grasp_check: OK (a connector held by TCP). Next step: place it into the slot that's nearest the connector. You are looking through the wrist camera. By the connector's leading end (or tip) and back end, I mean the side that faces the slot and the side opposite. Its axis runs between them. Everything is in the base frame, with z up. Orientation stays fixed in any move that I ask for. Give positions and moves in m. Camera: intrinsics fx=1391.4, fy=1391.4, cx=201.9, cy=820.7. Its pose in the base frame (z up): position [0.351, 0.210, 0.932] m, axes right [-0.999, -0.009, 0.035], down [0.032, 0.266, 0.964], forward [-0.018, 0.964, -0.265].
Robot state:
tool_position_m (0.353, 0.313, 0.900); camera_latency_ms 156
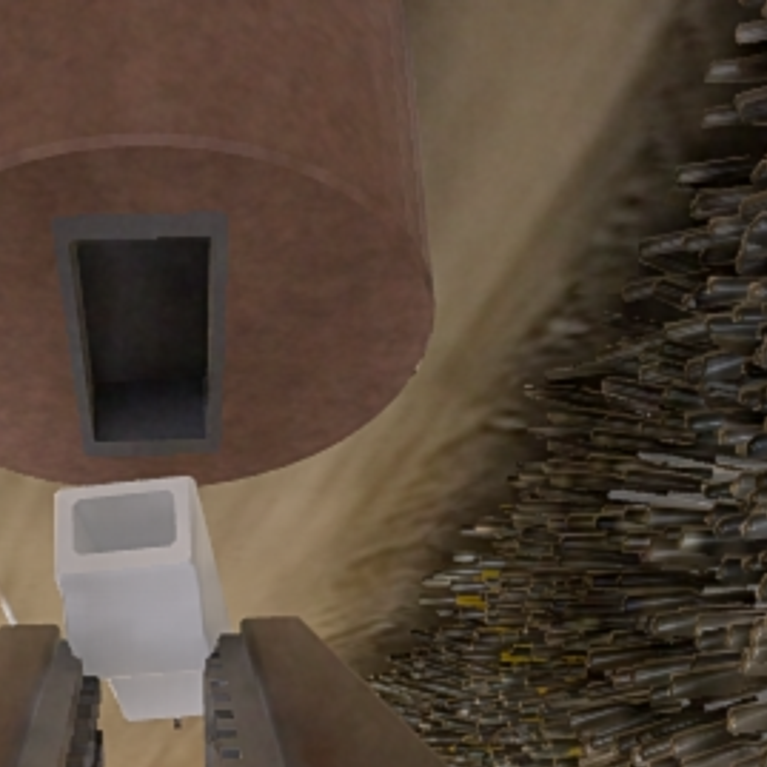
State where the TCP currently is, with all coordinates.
(0.353, 0.313, 0.900)
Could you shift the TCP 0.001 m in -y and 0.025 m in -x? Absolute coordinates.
(0.328, 0.312, 0.900)
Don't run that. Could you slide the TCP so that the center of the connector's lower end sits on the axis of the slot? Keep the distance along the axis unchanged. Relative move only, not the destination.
(0.000, 0.000, 0.000)
